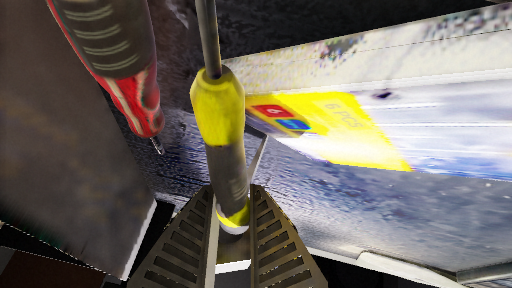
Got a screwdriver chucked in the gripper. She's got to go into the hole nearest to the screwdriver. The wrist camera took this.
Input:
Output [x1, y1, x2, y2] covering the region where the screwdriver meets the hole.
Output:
[180, 140, 290, 250]
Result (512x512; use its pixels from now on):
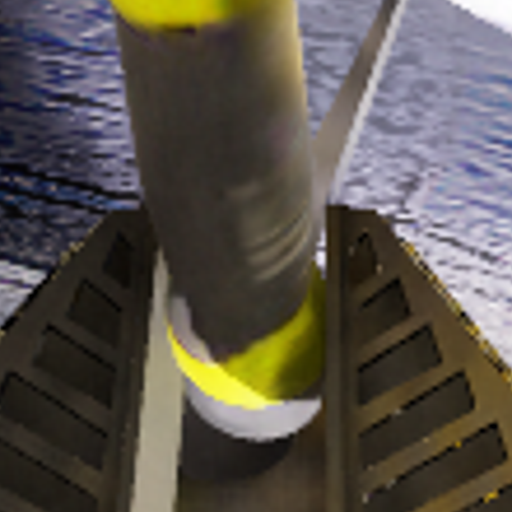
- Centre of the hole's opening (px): (218, 397)
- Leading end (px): (256, 372)
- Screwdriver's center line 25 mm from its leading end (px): (244, 285)
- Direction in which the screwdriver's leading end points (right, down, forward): [-0.02, 0.52, 0.86]
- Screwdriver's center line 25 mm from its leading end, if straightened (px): (271, 292)
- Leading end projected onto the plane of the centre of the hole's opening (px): (255, 374)

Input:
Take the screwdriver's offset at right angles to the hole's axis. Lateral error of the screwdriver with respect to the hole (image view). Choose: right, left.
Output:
Right

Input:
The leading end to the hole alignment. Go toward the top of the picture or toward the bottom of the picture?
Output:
Down

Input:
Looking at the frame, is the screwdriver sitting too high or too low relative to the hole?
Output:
Too high

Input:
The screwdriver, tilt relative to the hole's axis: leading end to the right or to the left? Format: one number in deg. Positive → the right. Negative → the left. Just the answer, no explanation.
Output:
5

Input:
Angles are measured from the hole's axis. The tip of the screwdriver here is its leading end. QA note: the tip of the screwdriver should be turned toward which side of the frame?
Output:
Left

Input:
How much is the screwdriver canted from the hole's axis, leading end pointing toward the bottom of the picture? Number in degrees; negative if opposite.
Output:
1

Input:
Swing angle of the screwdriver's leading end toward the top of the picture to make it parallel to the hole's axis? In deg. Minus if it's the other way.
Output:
1
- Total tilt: 5°
